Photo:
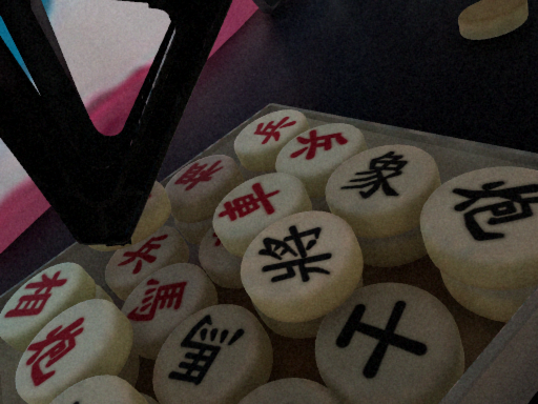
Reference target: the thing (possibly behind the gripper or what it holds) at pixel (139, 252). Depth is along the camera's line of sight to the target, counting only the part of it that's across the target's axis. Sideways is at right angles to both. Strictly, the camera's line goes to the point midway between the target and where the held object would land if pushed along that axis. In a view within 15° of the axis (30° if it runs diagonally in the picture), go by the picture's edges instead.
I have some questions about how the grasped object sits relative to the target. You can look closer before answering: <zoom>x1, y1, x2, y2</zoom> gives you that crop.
<zoom>80, 140, 270, 330</zoom>
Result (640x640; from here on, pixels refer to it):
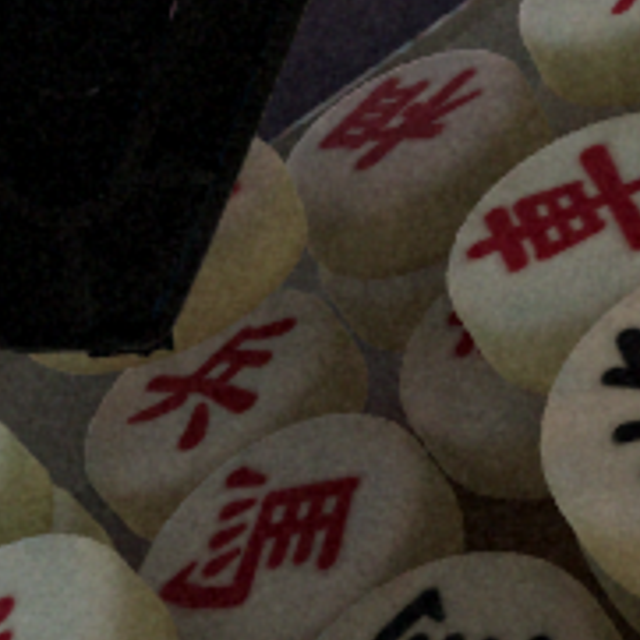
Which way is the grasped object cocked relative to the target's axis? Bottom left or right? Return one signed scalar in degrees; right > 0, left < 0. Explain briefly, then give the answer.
Bottom at (173, 287)
10 mm back along its center line: (124, 194)
If it were straight, that would be at (108, 203)
The difference has a component of 18.5 px right
At about 12.11 px/mm, that's 18.5 / 12.11 = 1.5 mm
Its top leans asin(1.5 / 10) = 9° that way, so its bottom points left
Answer: -9
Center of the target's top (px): (201, 378)
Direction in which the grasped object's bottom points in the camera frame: [0.26, 0.83, 0.50]
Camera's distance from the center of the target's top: 14.0 cm
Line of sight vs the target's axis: 61°
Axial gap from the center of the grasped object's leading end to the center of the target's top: 9.8 mm
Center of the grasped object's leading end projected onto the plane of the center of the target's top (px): (232, 362)
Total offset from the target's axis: 3.3 mm
